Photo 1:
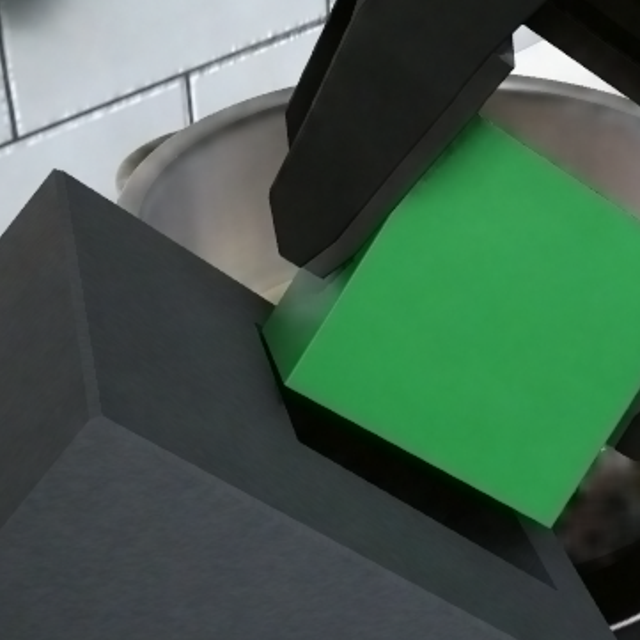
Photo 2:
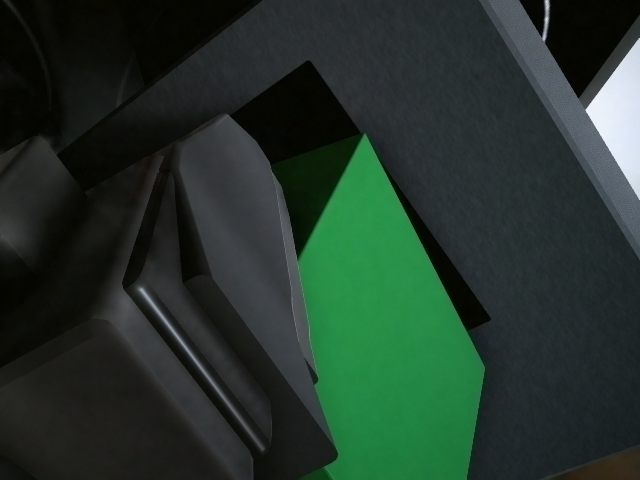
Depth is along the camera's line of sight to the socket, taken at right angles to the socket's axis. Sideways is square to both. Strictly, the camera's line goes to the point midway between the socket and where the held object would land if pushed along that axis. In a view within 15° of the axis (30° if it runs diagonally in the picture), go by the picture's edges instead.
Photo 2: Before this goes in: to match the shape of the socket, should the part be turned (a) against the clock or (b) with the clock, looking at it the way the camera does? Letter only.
a
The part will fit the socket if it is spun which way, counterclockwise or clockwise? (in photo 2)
counterclockwise
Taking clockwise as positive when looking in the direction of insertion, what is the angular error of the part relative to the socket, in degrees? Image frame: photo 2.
10°
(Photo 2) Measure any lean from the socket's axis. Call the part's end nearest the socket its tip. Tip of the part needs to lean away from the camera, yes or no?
Yes
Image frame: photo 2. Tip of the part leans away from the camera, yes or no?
No
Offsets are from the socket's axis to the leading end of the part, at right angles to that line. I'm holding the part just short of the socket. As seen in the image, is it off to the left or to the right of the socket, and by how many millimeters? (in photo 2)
To the right, 5.2 mm
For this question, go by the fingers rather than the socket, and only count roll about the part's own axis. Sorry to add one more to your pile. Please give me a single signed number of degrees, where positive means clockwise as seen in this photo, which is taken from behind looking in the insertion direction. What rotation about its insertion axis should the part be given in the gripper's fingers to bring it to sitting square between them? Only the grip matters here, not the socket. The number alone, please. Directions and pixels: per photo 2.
-2
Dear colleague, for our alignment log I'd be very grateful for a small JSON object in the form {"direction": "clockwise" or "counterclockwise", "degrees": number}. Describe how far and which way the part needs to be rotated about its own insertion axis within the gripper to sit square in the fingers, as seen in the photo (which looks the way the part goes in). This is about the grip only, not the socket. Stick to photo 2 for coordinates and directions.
{"direction": "counterclockwise", "degrees": 2}
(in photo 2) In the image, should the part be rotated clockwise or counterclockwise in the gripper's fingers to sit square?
counterclockwise
